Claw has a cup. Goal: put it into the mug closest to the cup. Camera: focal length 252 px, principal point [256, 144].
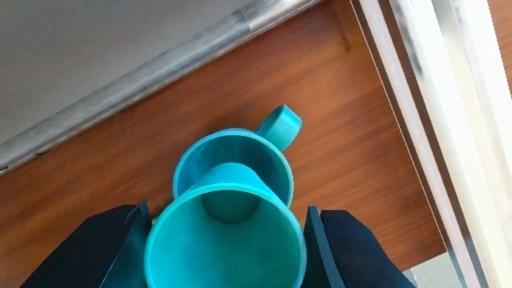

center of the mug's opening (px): [233, 190]
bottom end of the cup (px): [231, 193]
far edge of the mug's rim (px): [229, 239]
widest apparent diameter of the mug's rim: 114 px
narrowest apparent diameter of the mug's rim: 104 px
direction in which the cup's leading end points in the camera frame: [-0.08, -0.14, 0.99]
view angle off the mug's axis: 25°
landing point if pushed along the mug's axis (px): [231, 189]
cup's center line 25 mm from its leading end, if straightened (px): [228, 223]

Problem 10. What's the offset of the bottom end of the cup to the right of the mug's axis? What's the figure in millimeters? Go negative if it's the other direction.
-1.1

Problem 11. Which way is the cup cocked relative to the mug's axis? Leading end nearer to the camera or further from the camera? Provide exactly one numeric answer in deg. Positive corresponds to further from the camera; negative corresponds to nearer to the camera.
7

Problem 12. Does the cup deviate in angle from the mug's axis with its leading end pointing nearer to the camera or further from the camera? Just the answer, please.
further
